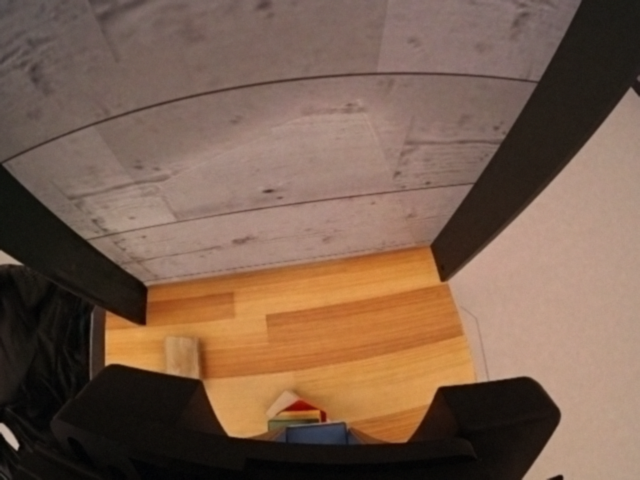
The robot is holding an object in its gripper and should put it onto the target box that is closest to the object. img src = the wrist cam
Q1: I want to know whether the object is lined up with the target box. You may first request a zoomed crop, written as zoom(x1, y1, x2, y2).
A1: zoom(230, 290, 420, 480)
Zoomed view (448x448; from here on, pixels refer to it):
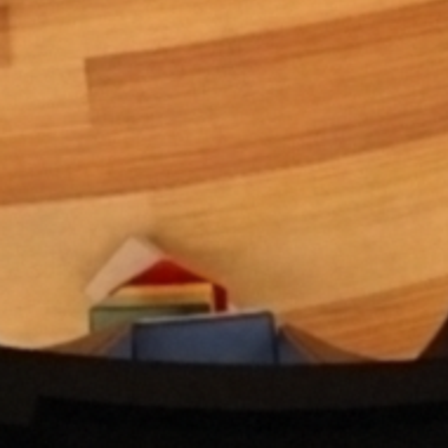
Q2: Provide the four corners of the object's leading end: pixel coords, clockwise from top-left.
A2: [138, 318], [263, 308], [277, 431], [150, 443]
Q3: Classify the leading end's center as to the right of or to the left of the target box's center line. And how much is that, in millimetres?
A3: right, 13.0 mm
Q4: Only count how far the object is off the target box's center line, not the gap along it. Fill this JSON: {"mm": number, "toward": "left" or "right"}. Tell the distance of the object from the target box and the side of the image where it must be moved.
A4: {"mm": 13.0, "toward": "left"}
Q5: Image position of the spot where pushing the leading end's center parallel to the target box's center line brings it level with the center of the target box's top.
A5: [207, 371]
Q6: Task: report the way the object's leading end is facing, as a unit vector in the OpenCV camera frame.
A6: [-0.01, 0.52, 0.86]
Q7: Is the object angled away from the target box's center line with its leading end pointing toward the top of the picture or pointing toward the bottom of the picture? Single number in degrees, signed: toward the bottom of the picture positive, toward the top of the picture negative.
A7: 6
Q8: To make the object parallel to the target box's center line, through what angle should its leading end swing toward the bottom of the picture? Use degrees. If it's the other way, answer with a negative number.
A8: -6
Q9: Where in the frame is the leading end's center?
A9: [207, 377]
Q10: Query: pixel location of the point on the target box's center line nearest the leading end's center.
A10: [149, 368]
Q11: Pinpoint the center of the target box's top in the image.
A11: [152, 362]
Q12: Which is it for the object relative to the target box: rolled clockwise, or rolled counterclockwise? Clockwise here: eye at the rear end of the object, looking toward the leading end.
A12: counterclockwise
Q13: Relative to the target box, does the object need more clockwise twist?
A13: Yes.
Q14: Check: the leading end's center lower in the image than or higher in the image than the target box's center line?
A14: lower
